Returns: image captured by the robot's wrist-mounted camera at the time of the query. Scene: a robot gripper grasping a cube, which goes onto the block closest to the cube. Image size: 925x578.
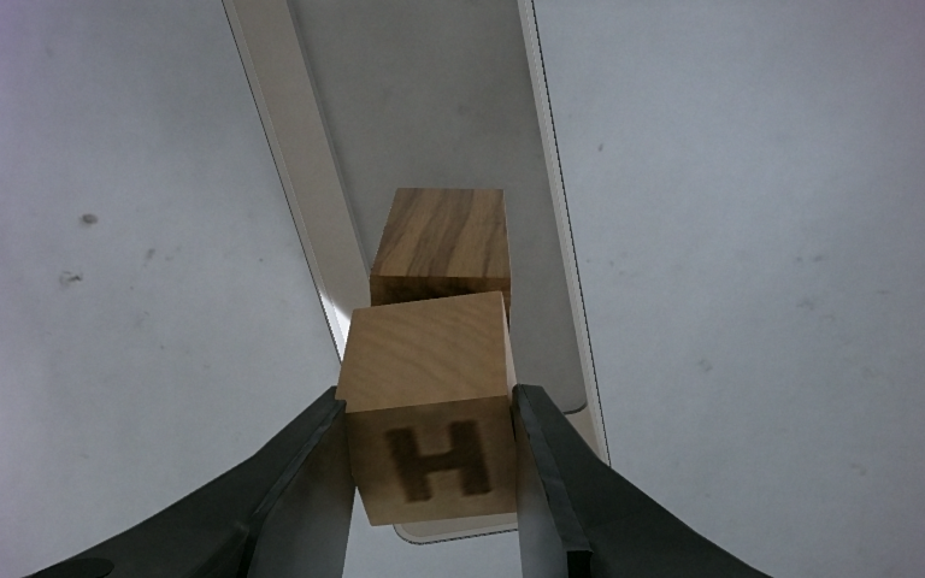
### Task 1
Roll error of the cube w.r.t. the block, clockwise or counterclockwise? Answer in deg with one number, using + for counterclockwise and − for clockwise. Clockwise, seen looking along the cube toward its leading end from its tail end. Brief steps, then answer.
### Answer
Across its leading end, its midline runs from (369, 364) to (511, 347)
Matched to the block, that would run from (367, 355) to (511, 357)
So it's rolled about 9° counterclockwise
Answer: 9
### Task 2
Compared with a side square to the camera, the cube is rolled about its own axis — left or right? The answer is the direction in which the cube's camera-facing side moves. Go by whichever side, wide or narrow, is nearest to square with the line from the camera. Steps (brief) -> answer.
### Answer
Across its leading end, its midline runs from (369, 364) to (511, 347)
Square to the camera, that would run from (367, 352) to (511, 359)
So it's rolled about 12° left
Answer: Left
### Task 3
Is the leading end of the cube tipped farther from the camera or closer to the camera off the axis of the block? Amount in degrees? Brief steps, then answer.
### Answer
If it were straight, the cube would be seen about 30° from end-on
It's seen about 40° from end-on
Its tail end leans 40 - 30 = 10° farther from the camera, so its leading end points closer to the camera
Answer: Closer, 10°
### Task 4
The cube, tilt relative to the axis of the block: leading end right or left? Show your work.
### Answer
Leading end at (439, 356)
20 mm back along its center line: (436, 426)
If it were straight, that would be at (434, 411)
The difference has a component of 3.2 px right
At about 5.48 px/mm, that's 3.2 / 5.48 = 0.6 mm
Its tail end leans asin(0.6 / 20) = 2° that way, so its leading end points left
Answer: Left
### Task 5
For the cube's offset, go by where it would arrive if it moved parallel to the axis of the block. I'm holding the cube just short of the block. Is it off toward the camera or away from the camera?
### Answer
It's off away from the camera.
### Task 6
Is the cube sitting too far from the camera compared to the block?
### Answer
Yes
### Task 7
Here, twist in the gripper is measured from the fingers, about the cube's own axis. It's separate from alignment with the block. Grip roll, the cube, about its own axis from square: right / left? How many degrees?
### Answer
Left, 9°
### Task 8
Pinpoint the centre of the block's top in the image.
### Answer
(440, 339)
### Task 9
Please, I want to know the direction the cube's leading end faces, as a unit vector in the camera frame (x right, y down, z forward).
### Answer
[0.01, -0.58, 0.82]
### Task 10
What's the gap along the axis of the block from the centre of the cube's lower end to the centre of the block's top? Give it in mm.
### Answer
5.7 mm
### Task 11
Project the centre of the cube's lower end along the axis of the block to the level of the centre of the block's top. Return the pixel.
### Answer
(440, 342)
